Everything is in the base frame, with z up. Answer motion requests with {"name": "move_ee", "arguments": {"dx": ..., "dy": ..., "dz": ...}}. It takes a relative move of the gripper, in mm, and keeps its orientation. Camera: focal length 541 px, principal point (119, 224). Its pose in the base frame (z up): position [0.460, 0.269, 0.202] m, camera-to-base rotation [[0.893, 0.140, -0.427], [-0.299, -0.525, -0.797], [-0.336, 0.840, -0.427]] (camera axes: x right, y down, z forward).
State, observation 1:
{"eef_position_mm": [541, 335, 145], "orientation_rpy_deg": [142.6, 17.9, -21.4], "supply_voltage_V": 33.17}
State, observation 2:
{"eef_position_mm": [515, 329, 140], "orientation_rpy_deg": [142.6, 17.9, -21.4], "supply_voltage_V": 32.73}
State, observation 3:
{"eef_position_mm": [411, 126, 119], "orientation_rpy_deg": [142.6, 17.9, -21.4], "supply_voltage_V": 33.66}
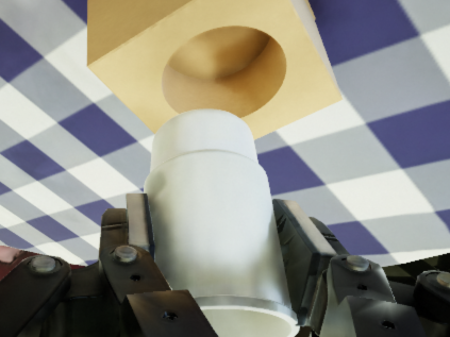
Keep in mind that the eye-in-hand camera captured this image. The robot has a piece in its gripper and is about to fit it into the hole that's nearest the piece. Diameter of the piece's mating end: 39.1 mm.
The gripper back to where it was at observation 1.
{"name": "move_ee", "arguments": {"dx": 130, "dy": 209, "dz": 26}}

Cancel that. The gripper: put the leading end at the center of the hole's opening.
{"name": "move_ee", "arguments": {"dx": 0, "dy": -1, "dz": -27}}
